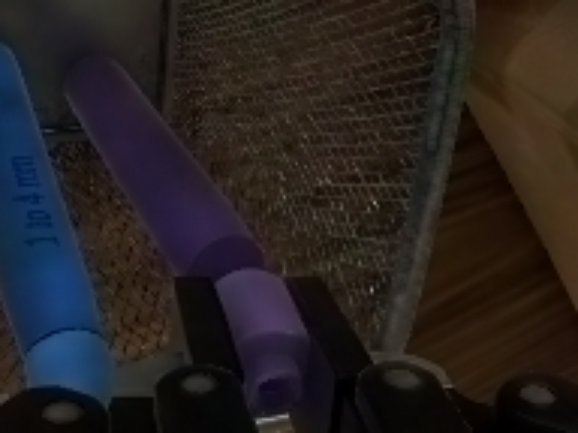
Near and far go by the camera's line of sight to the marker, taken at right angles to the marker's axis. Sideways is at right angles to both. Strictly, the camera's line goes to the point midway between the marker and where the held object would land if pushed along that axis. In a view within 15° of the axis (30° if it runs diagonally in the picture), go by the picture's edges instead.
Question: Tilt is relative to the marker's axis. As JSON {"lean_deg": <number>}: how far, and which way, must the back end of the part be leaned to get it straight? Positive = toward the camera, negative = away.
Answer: {"lean_deg": -10}
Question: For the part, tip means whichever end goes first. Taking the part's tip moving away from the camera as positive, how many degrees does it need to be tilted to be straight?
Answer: -10°
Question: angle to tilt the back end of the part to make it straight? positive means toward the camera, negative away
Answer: -10°
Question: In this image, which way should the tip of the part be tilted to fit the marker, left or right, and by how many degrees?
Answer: Left, 9 degrees
